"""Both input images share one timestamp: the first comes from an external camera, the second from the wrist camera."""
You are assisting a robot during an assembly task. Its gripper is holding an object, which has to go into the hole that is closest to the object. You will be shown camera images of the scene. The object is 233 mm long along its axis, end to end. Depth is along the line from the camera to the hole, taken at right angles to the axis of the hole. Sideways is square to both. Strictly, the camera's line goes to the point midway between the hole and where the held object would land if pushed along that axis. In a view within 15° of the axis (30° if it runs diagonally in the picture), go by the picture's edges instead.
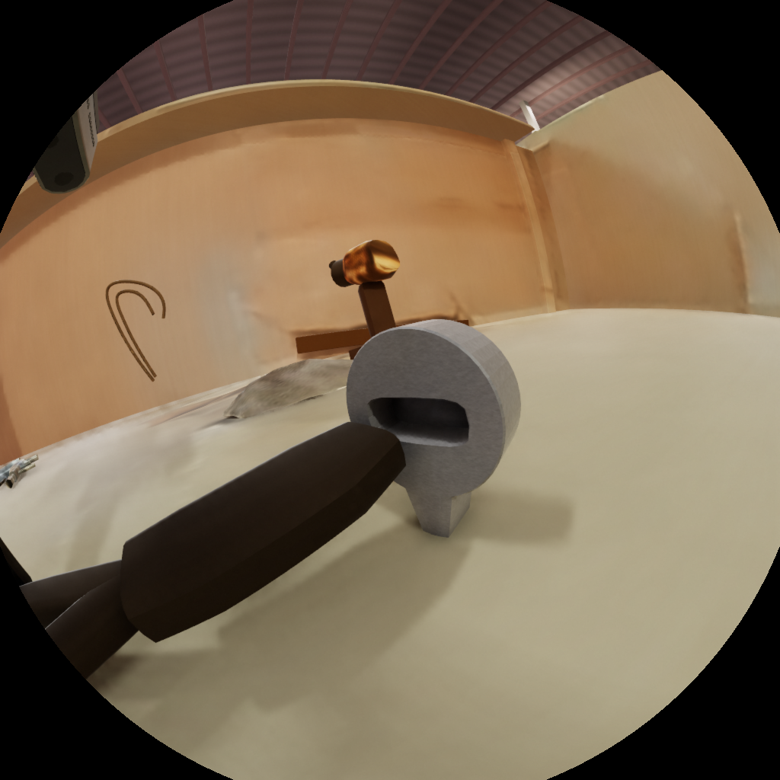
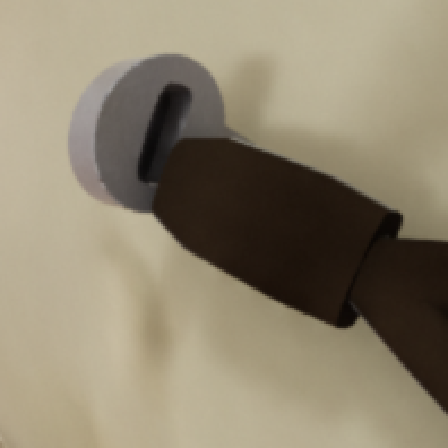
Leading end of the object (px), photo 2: (175, 179)
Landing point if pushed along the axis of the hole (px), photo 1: (380, 437)
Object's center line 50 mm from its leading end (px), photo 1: (233, 535)
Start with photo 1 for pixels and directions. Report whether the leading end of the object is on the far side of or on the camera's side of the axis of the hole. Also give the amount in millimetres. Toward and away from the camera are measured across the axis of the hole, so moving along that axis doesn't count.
Far side, 15.5 mm
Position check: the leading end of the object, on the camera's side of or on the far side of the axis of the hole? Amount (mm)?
Far side, 15.5 mm
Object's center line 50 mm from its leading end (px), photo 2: (282, 222)
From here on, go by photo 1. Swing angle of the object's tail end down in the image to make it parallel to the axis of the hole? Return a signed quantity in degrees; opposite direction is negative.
0
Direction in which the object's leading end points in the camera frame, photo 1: [0.66, -0.38, 0.65]
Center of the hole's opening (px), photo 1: (413, 421)
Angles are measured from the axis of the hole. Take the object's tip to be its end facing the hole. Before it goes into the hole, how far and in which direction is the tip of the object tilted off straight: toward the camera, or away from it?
8° toward the camera
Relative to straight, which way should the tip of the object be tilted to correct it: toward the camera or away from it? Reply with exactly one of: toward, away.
away
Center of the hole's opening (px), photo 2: (164, 133)
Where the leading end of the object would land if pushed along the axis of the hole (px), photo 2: (168, 177)
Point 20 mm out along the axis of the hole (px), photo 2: (201, 136)
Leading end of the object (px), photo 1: (372, 443)
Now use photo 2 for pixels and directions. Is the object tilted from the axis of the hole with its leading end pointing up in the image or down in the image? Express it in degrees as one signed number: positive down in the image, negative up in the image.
-7
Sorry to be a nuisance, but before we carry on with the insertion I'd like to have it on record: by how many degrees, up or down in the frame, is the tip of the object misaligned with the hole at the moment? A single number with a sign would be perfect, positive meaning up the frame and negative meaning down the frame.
+7°
